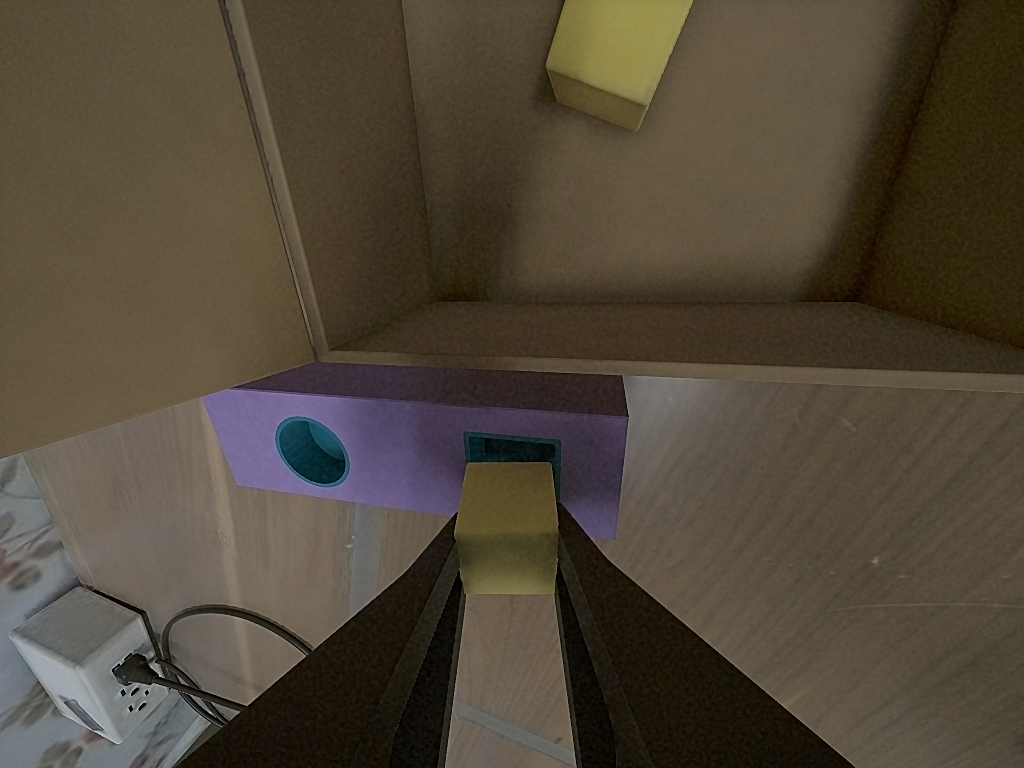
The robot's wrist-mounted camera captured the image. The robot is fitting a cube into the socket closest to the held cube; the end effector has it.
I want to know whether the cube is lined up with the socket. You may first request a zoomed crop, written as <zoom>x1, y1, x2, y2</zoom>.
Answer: <zoom>420, 390, 630, 600</zoom>
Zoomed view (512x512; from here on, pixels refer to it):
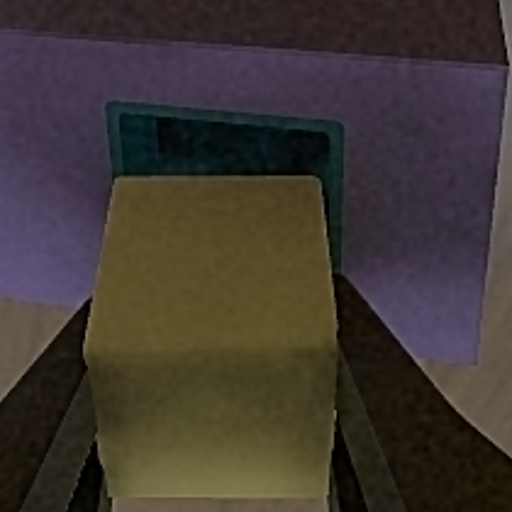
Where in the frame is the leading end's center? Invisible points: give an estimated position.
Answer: (219, 248)
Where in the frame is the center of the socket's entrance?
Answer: (224, 211)
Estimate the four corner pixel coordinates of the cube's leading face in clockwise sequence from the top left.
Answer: (113, 173), (320, 173), (313, 315), (128, 314)
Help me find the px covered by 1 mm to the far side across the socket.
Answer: 5.8
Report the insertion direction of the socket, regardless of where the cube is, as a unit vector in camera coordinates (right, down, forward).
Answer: [0.22, -0.39, 0.90]
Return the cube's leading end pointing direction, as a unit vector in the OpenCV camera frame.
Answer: [0.02, -0.49, 0.87]
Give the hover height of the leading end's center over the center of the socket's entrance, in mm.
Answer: 4.8
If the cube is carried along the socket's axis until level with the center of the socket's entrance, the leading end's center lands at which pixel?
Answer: (226, 225)
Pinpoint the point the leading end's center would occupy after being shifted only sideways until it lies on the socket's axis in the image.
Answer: (216, 234)
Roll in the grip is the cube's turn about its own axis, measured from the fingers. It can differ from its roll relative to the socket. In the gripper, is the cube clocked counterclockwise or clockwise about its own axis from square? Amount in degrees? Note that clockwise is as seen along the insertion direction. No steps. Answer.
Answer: 0°
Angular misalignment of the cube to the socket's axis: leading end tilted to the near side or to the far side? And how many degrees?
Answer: 3° to the near side
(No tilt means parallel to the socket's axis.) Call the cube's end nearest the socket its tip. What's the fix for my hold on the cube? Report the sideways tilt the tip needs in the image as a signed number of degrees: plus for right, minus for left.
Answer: 13°
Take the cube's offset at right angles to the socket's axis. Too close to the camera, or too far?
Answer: Too far.
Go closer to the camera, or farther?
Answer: Closer.
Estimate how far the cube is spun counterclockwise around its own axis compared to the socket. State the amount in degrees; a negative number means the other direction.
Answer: -2
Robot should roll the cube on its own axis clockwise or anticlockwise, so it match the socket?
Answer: anticlockwise
